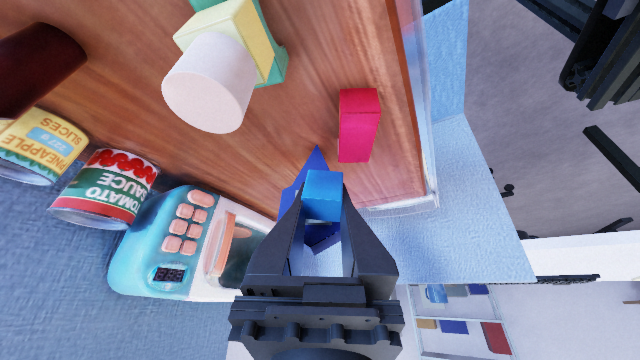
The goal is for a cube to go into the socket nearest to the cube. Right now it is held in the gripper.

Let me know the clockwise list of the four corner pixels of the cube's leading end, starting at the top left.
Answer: (309, 191), (342, 194), (340, 222), (304, 218)
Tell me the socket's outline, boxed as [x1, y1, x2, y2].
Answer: [294, 191, 330, 222]
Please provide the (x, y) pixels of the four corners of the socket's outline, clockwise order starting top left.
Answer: (297, 192), (330, 191), (329, 222), (294, 222)
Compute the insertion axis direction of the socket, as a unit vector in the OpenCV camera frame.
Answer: [0.08, 0.53, 0.84]
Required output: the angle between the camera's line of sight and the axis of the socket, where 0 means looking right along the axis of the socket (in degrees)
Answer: 26°
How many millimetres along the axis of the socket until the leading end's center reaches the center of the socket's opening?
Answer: 9.1 mm
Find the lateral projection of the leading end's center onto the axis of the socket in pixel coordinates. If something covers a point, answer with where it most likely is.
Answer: (311, 202)
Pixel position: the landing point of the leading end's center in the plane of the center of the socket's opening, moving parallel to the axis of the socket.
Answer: (324, 210)
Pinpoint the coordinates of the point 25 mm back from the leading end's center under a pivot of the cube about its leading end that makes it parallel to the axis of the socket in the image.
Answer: (321, 192)
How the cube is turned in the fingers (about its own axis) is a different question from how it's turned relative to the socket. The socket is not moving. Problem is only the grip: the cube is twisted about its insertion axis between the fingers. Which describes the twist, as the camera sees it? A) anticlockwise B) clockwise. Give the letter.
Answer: B
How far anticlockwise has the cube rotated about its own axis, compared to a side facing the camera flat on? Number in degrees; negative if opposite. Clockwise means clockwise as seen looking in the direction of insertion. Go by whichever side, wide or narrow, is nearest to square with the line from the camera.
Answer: -7
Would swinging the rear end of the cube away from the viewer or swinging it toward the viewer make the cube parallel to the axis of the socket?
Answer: toward
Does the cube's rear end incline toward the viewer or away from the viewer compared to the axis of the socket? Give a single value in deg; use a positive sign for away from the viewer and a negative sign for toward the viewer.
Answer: 9
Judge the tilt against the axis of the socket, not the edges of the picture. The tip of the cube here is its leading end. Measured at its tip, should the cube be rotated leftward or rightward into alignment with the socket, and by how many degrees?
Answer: Rightward, 5°
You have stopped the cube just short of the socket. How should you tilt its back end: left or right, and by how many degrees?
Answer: Left, 5°
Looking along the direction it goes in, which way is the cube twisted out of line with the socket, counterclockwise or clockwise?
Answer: It's twisted 5° clockwise out of line.
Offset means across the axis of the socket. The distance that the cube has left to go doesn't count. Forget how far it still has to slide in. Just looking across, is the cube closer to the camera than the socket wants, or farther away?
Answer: closer
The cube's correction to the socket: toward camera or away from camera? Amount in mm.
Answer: Away from camera, 6.2 mm.
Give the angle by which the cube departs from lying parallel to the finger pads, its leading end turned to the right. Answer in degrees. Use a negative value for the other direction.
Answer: 1
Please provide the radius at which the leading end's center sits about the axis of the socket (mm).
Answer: 11.6 mm
